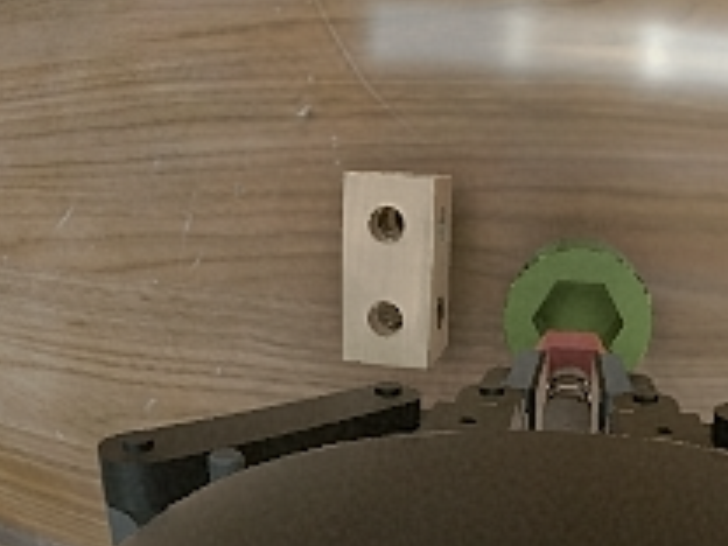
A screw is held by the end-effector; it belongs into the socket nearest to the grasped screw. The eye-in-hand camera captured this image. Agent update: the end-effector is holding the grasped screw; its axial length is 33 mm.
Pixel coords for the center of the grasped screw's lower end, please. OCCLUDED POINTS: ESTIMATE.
[569, 369]
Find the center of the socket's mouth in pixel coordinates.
[578, 322]
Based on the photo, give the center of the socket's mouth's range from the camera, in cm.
20.7 cm
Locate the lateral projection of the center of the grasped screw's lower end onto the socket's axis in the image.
[578, 341]
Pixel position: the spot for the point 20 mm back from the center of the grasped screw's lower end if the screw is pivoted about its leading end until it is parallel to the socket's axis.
[568, 393]
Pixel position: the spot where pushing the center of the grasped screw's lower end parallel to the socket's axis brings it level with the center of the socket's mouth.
[570, 347]
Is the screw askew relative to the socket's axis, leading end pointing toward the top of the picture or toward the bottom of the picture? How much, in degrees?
5° up
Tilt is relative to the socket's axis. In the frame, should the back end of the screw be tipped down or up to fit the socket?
up
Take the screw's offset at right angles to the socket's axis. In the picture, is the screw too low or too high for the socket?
It's too low in the picture.
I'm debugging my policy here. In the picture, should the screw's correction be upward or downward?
Upward
